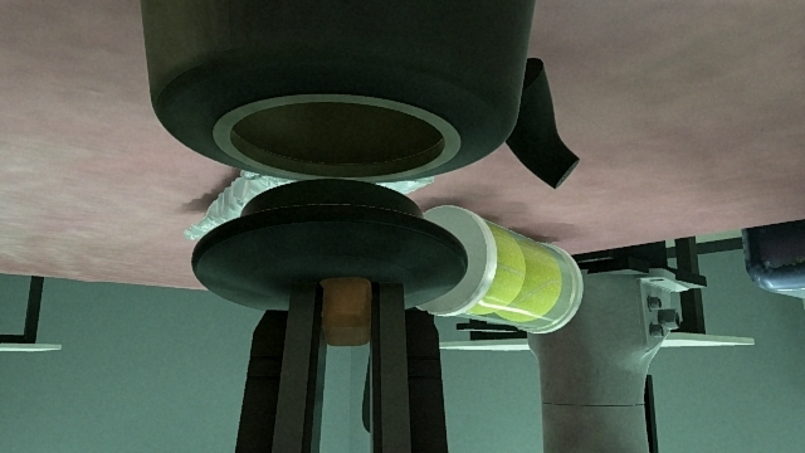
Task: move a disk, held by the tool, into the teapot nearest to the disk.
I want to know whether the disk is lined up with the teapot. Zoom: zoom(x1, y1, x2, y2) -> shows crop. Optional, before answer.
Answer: zoom(120, 0, 570, 450)
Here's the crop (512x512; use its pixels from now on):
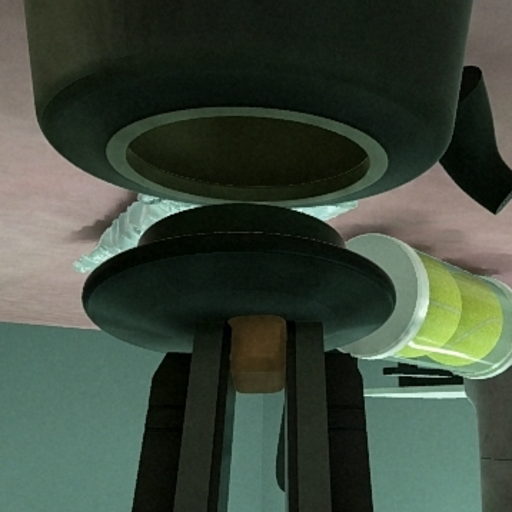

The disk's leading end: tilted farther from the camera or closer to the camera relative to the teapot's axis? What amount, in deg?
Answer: farther, 13°

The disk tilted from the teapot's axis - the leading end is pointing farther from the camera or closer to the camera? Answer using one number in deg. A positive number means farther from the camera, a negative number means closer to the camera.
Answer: 13
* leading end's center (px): (243, 253)

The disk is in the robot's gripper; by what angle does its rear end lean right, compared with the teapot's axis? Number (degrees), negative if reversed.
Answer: 1

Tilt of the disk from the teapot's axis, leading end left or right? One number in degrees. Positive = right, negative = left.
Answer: -1
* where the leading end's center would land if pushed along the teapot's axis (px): (245, 165)
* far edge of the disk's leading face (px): (242, 293)
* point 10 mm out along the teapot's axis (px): (248, 212)
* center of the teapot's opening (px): (249, 166)
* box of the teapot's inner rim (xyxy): [125, 117, 370, 202]
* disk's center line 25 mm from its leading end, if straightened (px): (240, 378)

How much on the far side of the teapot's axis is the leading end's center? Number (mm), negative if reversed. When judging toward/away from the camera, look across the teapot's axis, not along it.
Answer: -0.6

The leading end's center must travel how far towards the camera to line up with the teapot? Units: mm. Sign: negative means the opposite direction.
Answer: -0.6
